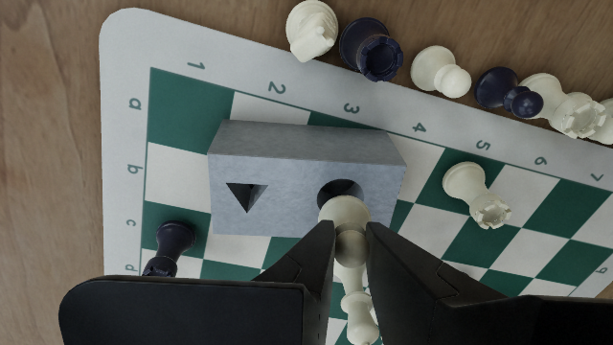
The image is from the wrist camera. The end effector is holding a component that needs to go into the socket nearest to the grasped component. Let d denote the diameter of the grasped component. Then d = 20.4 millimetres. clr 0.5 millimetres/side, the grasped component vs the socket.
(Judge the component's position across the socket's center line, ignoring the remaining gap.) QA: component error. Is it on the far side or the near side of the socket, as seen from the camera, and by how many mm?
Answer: Near side, 3.7 mm

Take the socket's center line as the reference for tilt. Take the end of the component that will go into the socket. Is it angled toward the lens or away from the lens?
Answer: Away from the lens

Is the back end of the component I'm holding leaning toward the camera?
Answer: Yes.

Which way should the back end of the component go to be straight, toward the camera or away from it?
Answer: Away from the camera, by 19°.
